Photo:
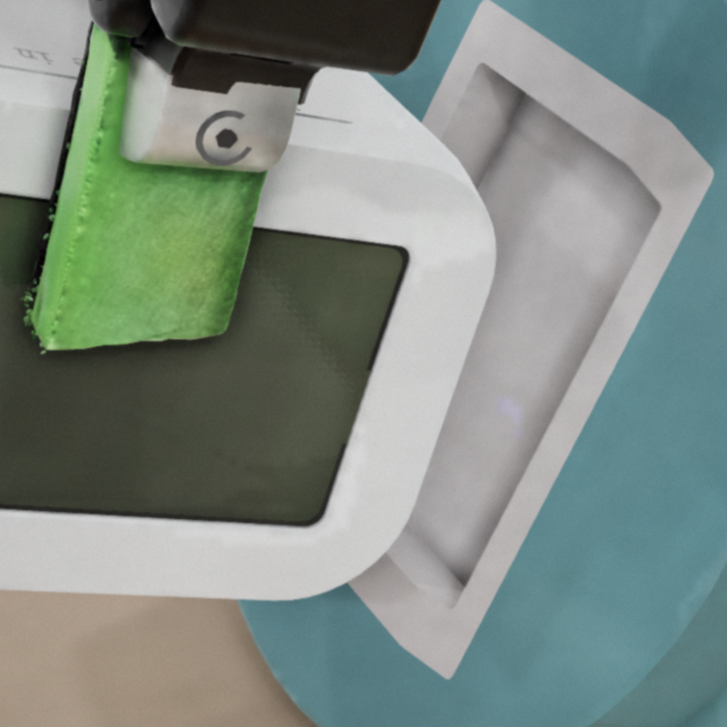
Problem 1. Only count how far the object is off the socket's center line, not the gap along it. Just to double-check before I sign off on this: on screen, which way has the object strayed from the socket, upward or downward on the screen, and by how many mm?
Downward, 1.5 mm

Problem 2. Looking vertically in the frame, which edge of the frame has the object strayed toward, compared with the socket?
The bottom edge

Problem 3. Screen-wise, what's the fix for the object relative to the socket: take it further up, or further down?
Take it further up on the screen.

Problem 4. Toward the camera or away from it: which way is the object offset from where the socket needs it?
Toward

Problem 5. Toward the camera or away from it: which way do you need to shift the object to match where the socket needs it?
Away

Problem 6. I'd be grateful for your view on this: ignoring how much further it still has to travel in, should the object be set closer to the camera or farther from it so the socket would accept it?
farther

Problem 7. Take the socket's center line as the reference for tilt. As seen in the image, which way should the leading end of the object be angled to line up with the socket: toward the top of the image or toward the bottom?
bottom

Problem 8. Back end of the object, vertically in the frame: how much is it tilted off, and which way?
7°, down

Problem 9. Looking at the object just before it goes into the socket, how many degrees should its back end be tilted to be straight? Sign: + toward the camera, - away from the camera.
+10°
